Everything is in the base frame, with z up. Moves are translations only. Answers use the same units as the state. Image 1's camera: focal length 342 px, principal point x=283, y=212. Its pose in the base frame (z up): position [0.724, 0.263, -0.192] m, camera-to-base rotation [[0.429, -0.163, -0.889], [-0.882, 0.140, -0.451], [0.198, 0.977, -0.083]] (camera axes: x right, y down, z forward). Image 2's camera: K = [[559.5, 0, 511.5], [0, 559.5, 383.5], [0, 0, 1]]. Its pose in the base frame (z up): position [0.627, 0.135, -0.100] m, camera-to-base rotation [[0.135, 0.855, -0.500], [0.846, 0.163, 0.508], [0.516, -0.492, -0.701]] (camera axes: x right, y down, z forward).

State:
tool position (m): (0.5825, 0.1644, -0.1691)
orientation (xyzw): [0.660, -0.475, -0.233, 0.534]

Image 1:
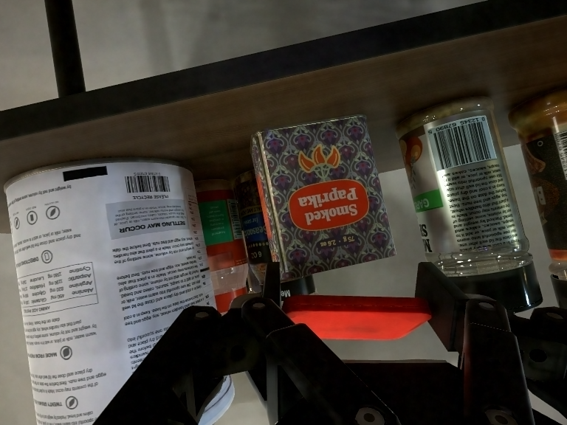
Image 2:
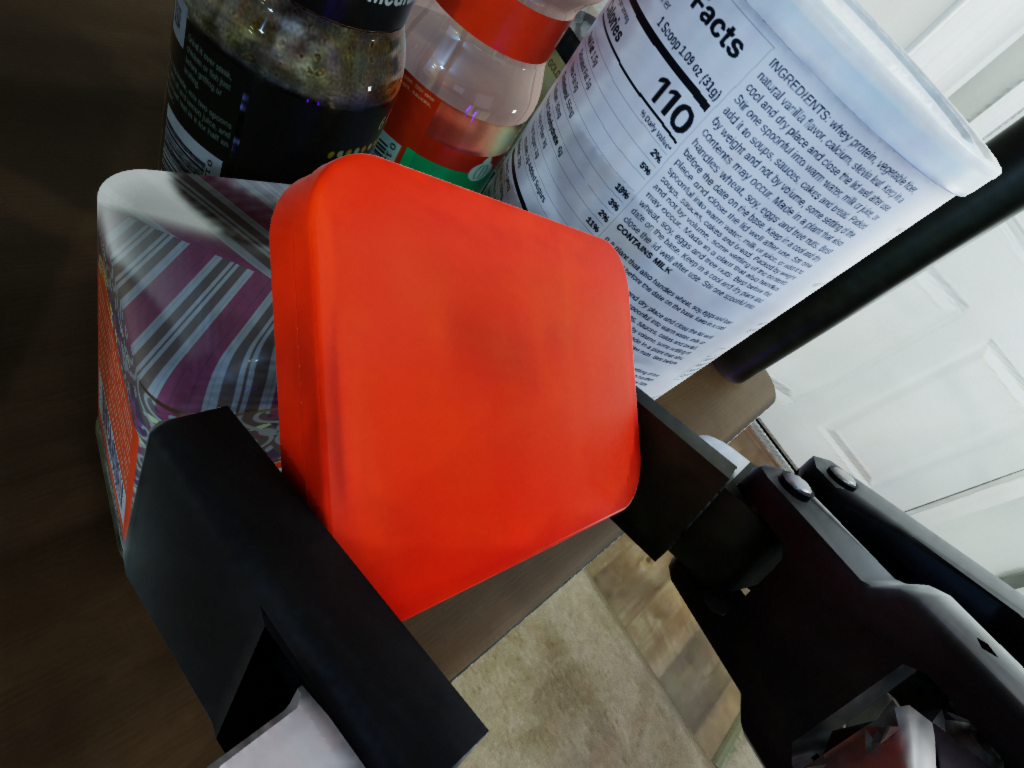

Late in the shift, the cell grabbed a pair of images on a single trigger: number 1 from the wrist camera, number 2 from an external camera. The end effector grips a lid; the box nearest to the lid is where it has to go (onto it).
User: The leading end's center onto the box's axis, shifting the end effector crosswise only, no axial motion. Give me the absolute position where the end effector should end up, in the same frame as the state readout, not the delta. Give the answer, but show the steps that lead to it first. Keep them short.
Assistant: Now at (0.5825, 0.1644, -0.1691)
Move by (-0.0285, -0.0155, 0.0000)
x: 0.5825 - 0.0285 = 0.5540
y: 0.1644 - 0.0155 = 0.1489
z: -0.1691 + 0.0000 = -0.1691
=> (0.5540, 0.1489, -0.1691)

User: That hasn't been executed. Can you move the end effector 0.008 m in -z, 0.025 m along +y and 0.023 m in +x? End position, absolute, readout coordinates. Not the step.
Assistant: (0.6055, 0.1894, -0.1771)
